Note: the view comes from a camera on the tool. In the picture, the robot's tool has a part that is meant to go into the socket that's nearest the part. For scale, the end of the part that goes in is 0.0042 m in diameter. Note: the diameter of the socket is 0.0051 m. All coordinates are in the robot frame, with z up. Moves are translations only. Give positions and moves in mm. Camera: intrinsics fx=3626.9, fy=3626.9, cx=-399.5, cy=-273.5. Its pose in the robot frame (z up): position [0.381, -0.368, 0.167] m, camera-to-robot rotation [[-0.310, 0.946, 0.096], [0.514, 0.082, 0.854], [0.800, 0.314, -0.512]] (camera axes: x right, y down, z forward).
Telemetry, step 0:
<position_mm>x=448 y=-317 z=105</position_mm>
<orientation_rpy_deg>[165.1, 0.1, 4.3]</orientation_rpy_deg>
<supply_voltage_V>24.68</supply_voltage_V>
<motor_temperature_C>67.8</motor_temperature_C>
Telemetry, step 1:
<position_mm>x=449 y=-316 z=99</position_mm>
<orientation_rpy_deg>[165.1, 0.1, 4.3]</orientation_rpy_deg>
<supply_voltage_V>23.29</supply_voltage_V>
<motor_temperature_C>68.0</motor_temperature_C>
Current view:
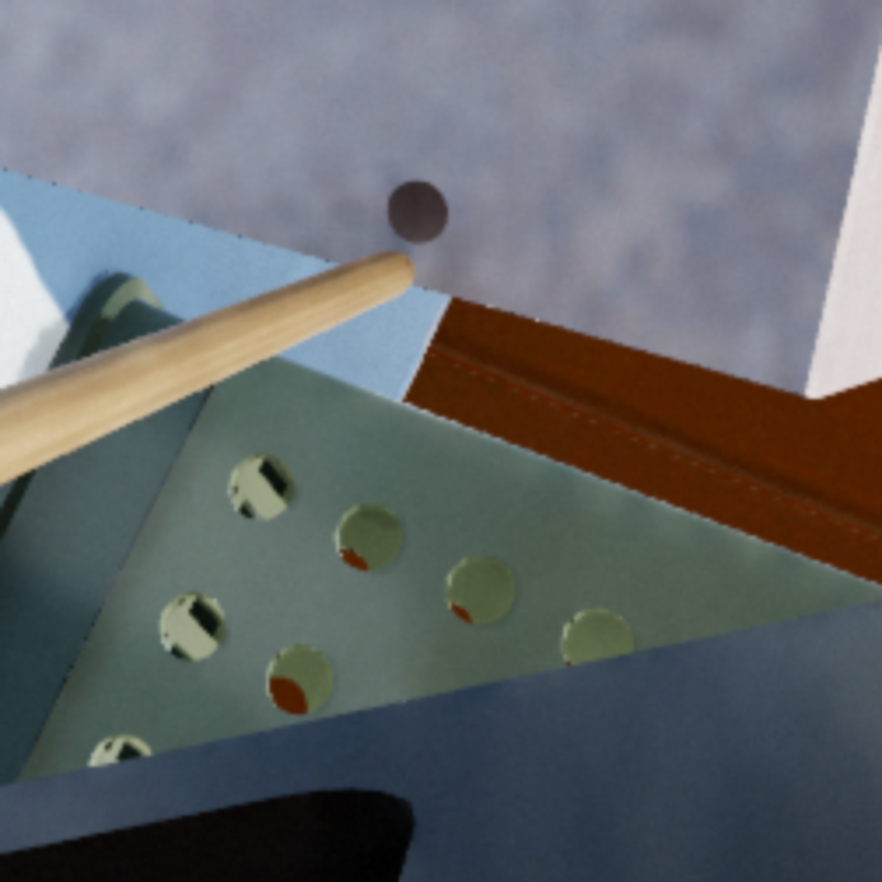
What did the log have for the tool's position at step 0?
x=448 y=-317 z=105

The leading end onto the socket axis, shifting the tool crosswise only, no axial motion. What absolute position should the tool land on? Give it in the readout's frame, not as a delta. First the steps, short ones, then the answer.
Now at x=449 y=-316 z=99
Move by x=-5 y=0 z=-1
x: 449 - 5 = 444
y: -316 + 0 = -316
z: 99 - 1 = 98
So: x=444 y=-316 z=98
